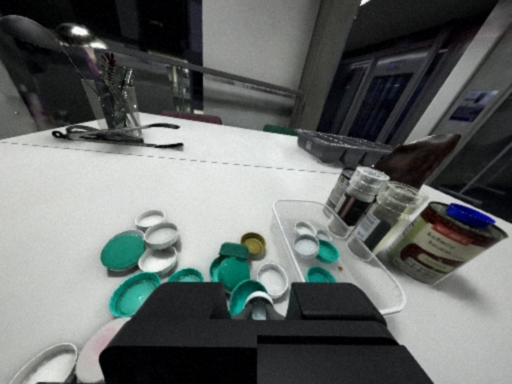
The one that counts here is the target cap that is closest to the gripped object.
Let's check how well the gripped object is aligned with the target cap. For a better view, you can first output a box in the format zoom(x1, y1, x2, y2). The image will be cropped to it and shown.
zoom(190, 250, 300, 360)
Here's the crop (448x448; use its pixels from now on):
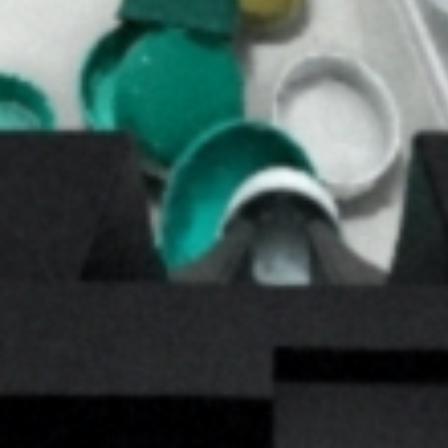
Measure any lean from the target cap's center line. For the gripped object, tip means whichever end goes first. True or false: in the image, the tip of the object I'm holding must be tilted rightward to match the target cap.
False
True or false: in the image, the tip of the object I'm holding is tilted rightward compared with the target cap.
True
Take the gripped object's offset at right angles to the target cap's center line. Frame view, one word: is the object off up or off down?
up
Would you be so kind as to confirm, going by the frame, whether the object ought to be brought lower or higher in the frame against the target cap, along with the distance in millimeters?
Lower, 2 mm
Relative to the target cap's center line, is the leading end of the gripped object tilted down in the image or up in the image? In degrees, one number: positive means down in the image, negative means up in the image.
-15
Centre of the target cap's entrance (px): (244, 218)
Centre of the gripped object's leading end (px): (282, 226)
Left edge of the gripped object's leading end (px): (224, 221)
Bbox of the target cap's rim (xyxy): [165, 127, 319, 317]
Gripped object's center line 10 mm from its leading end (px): (281, 257)
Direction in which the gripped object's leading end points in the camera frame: [0.05, 0.11, 0.99]
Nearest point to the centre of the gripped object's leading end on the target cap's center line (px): (257, 241)
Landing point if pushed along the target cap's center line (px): (267, 204)
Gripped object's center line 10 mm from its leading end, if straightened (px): (293, 242)
